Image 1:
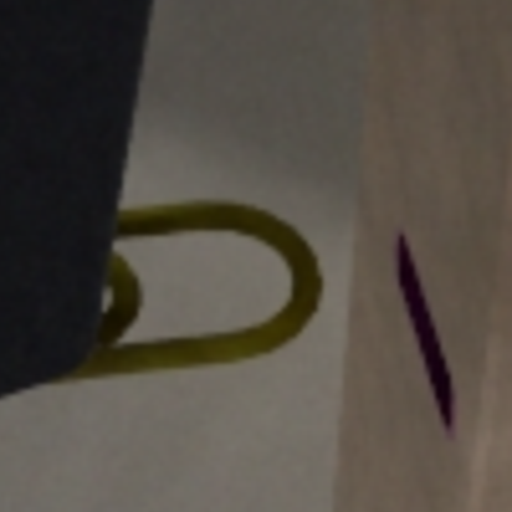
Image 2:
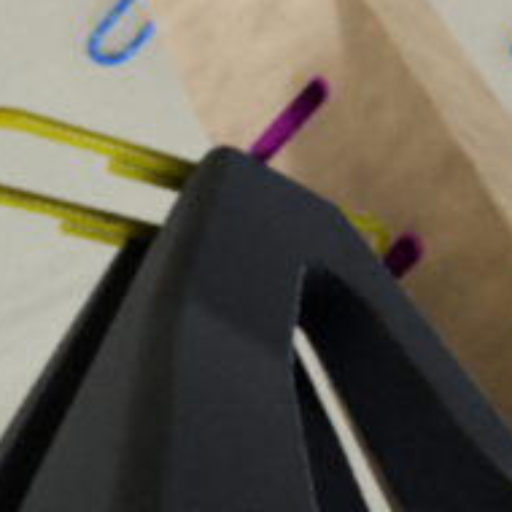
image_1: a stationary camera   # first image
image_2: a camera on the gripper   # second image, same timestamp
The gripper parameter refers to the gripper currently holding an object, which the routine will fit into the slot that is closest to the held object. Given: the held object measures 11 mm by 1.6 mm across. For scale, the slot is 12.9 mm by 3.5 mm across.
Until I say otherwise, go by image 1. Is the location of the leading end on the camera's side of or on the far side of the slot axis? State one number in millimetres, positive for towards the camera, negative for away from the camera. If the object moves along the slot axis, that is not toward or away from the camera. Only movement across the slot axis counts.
-1.5
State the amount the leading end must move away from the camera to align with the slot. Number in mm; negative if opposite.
-1.5
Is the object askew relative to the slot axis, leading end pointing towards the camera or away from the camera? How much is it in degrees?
away, 1 degree
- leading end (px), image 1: (319, 269)
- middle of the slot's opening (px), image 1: (424, 329)
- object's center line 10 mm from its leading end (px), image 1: (128, 289)
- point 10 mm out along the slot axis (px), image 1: (233, 348)
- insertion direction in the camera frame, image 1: [0.97, -0.08, 0.24]
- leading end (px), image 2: (373, 263)
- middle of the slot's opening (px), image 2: (373, 282)
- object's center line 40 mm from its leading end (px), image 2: (45, 176)
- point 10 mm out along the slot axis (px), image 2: (310, 265)
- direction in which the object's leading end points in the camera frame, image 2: [0.67, 0.18, 0.72]
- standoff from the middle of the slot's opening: 4.9 mm
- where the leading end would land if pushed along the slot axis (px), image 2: (403, 272)
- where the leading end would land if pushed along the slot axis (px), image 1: (411, 260)
